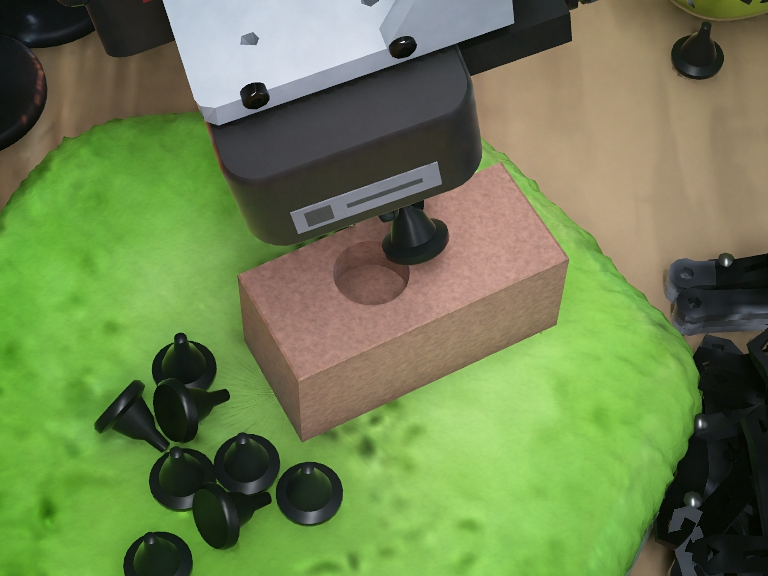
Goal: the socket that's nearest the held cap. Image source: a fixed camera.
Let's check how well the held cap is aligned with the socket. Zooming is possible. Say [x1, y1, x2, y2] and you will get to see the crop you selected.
[270, 150, 530, 410]
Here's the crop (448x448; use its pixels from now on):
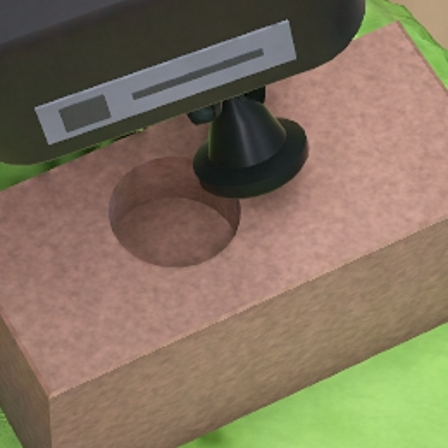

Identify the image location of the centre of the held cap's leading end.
[254, 167]

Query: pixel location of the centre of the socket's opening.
[174, 211]

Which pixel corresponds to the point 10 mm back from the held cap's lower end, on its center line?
[234, 106]

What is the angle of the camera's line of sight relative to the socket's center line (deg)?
33

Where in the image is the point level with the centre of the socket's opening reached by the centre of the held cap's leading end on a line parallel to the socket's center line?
[253, 194]

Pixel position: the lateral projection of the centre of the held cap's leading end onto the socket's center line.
[175, 184]

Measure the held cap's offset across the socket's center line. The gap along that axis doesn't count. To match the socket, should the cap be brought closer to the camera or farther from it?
Closer

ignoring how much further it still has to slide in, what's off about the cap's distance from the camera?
it's too far

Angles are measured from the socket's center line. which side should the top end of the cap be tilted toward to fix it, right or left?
right

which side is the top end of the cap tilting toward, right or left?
left

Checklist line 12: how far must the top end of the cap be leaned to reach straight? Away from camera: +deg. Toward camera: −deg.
-22°

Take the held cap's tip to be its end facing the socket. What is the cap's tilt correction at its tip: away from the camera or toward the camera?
The tip needs 22° away from the camera.

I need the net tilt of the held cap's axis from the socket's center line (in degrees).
28
